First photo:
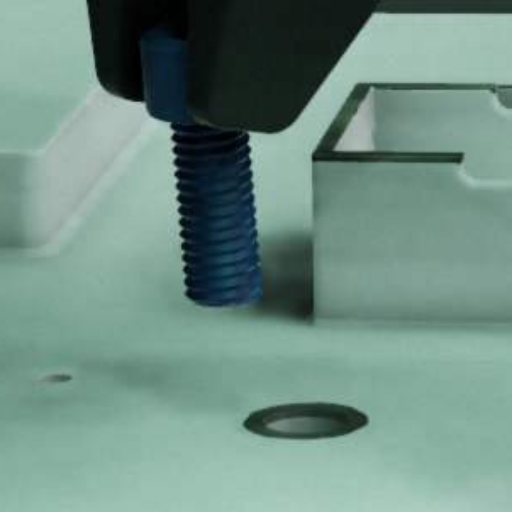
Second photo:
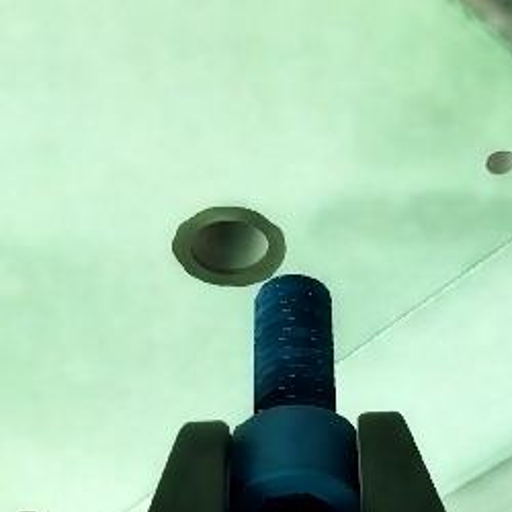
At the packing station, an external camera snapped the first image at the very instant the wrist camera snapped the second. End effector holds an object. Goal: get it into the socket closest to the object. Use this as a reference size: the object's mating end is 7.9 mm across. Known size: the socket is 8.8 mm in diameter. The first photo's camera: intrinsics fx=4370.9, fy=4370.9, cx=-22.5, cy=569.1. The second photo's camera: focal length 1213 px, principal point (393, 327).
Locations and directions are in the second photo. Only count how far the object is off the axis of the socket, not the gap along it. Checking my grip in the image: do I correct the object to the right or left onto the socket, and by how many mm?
Left, 7 mm

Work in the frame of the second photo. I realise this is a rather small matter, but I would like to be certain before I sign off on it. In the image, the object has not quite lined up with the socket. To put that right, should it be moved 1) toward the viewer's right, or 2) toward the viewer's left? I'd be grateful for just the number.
2

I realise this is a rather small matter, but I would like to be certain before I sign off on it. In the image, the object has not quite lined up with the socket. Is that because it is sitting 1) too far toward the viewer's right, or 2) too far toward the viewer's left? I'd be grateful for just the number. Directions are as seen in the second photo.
1

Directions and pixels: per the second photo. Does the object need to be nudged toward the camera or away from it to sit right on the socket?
Away from it

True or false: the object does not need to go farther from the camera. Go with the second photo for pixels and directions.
False

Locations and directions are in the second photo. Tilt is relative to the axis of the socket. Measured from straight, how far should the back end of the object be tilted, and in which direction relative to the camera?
5°, away from the camera

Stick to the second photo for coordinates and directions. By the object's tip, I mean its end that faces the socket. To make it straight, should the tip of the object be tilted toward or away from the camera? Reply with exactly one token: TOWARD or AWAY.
TOWARD
